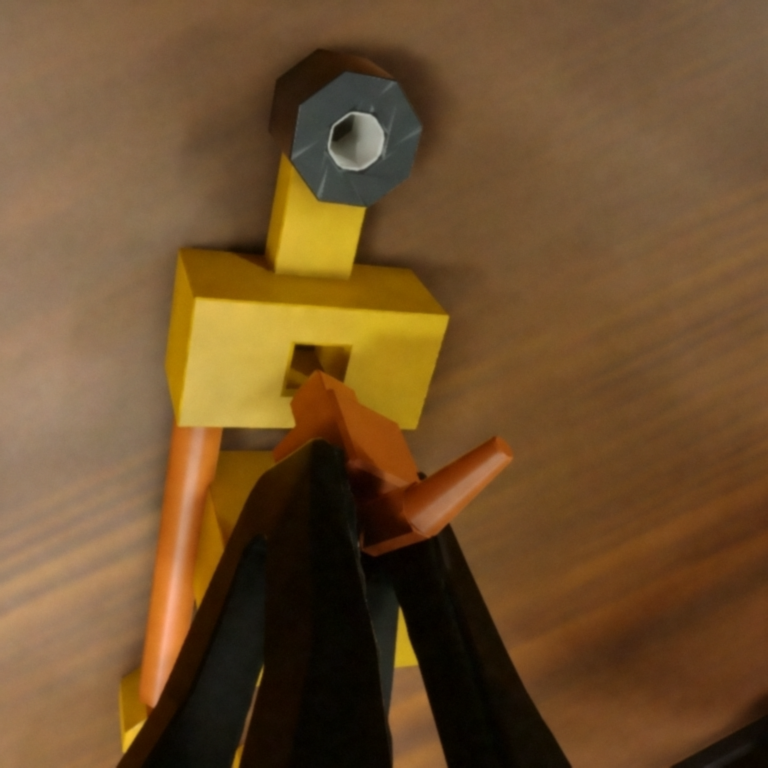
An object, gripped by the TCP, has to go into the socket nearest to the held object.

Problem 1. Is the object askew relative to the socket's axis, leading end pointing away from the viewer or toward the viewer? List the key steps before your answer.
If it were straight, the object would be seen about 36° from end-on
It's seen about 39° from end-on
Its rear end leans 39 - 36 = 3° away from the viewer, so its leading end points toward the viewer
Final answer: toward
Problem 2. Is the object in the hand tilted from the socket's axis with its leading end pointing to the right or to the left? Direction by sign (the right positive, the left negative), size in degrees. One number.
5
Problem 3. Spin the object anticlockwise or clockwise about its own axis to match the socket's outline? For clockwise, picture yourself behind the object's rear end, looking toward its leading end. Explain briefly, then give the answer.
Across its leading end, its midline runs from [306, 400] to [331, 372]
Matched to the socket, that would run from [314, 402] to [323, 370]
So it's rolled about 26° clockwise
Final answer: anticlockwise
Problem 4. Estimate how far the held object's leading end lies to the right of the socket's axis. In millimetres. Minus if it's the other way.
-0.9
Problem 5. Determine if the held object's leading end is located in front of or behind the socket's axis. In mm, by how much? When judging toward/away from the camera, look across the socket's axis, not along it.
behind, 1.5 mm
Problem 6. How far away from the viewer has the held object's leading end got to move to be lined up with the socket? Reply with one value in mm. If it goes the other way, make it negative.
-1.5
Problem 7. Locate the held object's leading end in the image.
[318, 386]
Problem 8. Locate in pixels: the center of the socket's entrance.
[316, 370]
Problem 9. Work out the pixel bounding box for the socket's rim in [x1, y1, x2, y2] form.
[284, 344, 348, 395]
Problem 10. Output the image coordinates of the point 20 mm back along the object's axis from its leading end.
[344, 466]
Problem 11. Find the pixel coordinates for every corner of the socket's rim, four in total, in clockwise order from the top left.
[294, 344], [348, 347], [337, 395], [284, 393]
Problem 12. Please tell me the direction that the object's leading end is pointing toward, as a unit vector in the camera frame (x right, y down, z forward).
[-0.26, -0.60, 0.76]
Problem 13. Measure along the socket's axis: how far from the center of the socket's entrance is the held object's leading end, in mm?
2.4 mm
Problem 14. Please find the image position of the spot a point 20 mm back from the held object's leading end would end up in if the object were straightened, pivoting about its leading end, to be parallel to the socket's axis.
[352, 457]
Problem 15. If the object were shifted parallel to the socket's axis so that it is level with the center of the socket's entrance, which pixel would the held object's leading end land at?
[315, 379]
